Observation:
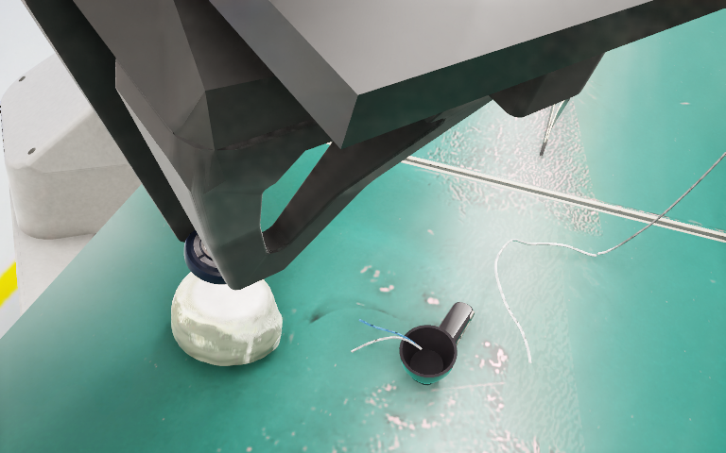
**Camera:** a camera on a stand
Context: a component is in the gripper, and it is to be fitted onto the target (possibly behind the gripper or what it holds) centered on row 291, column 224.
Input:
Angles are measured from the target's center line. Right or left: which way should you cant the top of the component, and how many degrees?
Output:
Left, 7 degrees
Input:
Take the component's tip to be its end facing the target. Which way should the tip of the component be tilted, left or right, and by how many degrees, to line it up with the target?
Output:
Right, 7 degrees
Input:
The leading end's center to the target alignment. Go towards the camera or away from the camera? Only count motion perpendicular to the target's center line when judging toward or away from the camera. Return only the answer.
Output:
away
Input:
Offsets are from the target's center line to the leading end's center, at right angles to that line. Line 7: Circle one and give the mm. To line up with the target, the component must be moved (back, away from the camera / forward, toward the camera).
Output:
Back, away from the camera, 1.3 mm
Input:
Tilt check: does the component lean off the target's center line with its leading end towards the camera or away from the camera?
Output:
away
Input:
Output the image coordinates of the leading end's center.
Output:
[219, 256]
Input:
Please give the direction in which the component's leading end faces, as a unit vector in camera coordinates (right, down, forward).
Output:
[-0.27, 0.63, 0.73]
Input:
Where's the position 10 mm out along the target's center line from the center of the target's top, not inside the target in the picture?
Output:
[225, 260]
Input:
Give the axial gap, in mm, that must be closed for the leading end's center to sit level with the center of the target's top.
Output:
12.4 mm
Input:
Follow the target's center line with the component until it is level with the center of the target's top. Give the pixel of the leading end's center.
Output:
[219, 295]
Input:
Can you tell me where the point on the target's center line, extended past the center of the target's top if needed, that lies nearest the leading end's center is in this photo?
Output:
[225, 252]
